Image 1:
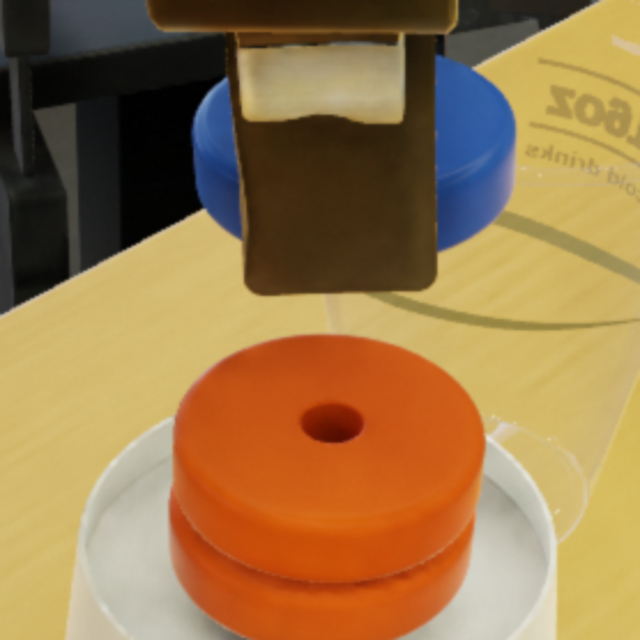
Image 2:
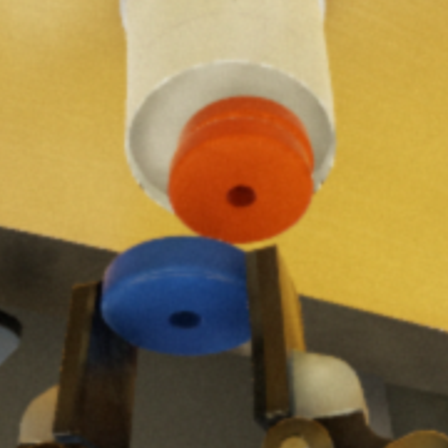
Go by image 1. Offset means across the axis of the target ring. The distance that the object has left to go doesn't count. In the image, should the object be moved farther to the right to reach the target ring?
No
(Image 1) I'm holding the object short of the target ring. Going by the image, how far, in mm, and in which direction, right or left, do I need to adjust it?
1.1 mm, left
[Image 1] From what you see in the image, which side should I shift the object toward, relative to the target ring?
The left
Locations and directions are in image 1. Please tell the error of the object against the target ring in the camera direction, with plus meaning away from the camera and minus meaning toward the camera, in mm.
+13.7 mm
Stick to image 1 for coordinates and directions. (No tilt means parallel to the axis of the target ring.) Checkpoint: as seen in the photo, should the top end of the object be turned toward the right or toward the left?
right
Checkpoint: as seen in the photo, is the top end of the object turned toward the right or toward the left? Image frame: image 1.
left
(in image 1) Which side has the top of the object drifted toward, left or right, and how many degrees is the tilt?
Left, 5°
